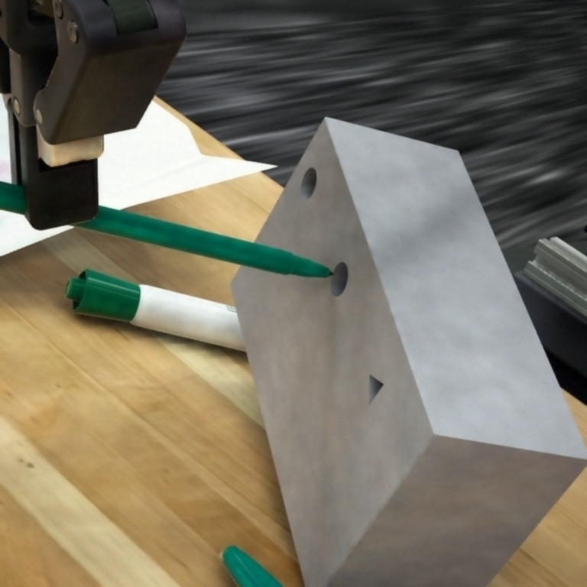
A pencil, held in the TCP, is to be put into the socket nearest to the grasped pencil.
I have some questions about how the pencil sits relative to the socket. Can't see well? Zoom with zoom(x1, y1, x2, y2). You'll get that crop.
zoom(220, 190, 350, 320)
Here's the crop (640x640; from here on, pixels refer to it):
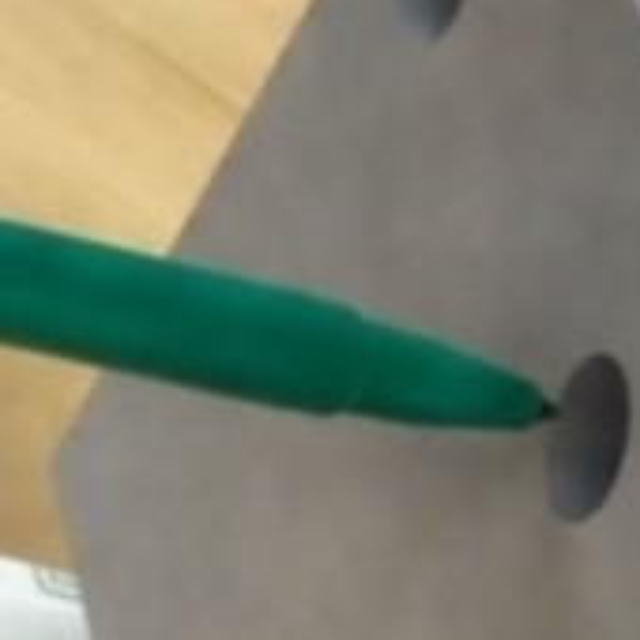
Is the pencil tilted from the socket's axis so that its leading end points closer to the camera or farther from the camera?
Farther
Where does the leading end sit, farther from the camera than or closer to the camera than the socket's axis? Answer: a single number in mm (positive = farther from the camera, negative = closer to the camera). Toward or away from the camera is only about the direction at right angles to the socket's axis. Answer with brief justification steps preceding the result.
Leading end at (559, 414), socket at (587, 439)
Gap along the axis ≈ 0.2 mm
Pushed straight in, it lands at (561, 414)
Its miss has a component of 30.6 px farther from the camera
Scale that way ≈ 6.43 px/mm
Offset = 30.6 / 6.43 = 4.8 mm
=> 4.8
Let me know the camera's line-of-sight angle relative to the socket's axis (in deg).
63°
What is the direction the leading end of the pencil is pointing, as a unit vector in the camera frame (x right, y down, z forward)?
[0.75, 0.17, 0.64]
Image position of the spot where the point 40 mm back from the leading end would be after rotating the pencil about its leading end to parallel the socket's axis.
(50, 308)
